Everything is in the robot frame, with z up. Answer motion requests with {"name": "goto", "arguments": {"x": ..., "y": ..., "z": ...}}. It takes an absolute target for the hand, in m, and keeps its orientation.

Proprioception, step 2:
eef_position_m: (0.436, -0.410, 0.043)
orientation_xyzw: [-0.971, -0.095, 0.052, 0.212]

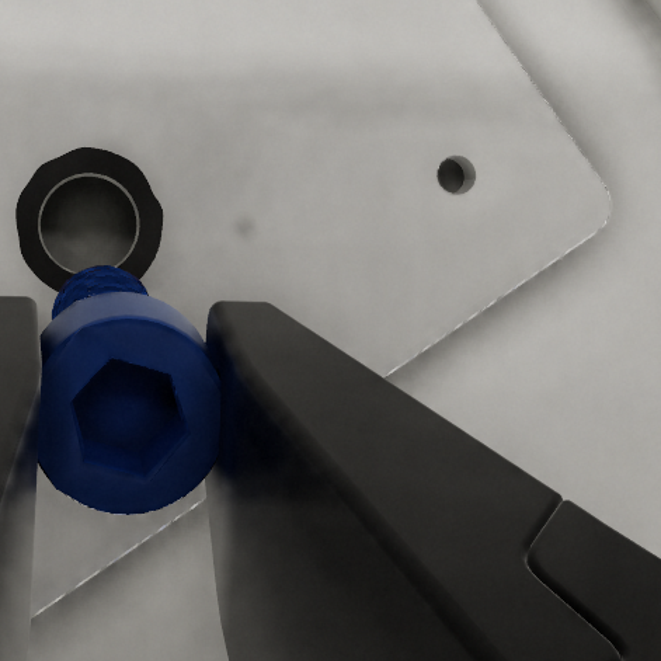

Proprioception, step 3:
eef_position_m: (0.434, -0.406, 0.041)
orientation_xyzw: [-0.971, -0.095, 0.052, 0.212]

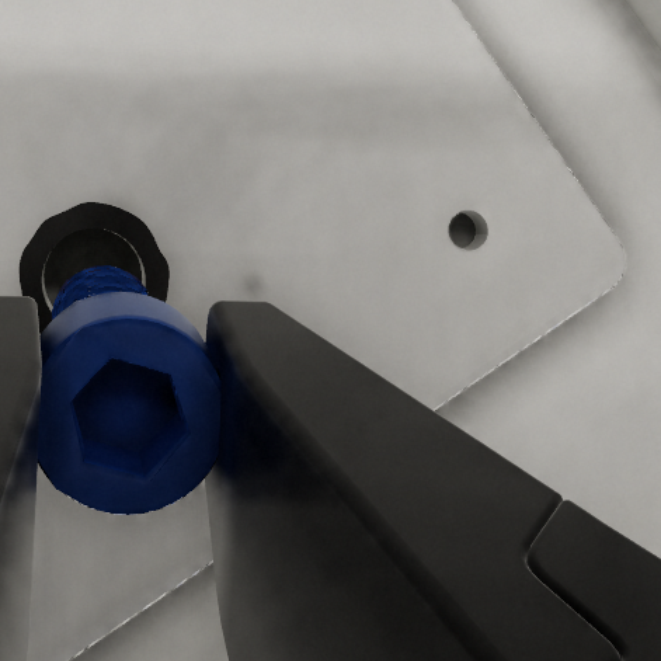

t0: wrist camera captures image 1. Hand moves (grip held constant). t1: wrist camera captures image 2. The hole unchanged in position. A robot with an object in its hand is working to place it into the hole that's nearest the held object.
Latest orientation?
[-0.971, -0.095, 0.052, 0.212]
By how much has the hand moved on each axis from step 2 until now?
(-0.002, 0.004, -0.002)
